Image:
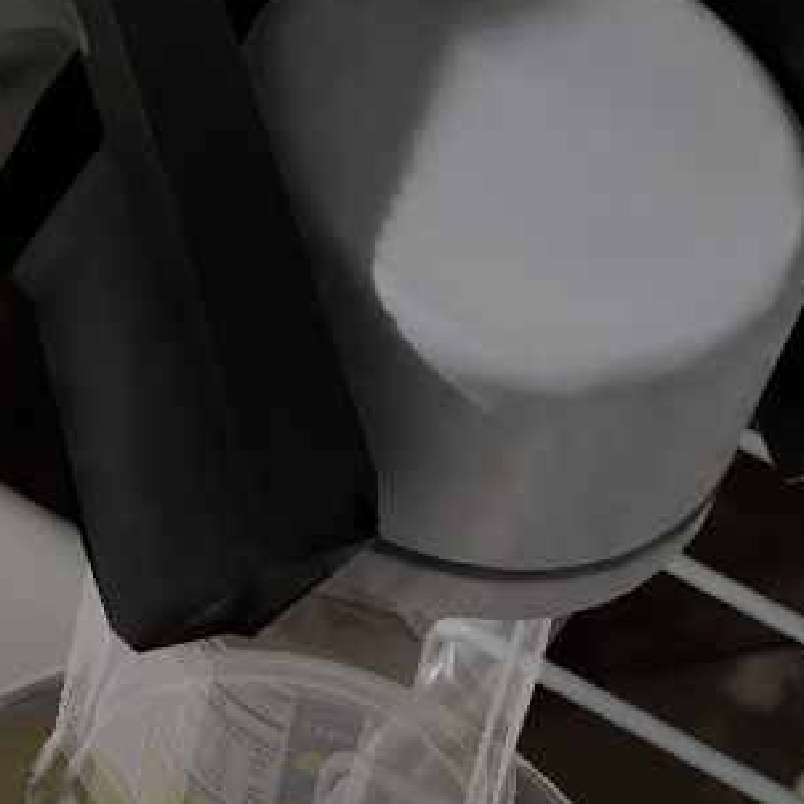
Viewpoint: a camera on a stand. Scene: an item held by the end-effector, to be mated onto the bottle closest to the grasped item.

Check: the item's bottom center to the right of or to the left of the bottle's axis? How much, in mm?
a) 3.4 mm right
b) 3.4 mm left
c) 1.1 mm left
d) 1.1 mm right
a

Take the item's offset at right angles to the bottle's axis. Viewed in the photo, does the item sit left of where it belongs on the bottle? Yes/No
No

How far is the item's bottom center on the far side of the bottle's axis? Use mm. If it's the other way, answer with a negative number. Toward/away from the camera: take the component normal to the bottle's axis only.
4.1

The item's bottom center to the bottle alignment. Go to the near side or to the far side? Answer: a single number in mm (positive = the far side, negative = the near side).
-4.1

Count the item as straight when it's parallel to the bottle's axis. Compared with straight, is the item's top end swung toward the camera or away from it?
The top end is swung toward the camera.

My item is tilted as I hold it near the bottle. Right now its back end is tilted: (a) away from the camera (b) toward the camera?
b
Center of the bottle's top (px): [336, 533]
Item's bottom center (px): [442, 371]
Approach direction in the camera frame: [-0.18, 0.73, 0.66]
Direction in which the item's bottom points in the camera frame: [-0.26, 0.63, 0.73]
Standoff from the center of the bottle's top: 9.9 mm
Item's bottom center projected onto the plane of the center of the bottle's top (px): [410, 495]
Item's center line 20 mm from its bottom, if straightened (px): [514, 93]
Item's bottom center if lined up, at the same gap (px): [367, 408]
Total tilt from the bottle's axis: 8 deg
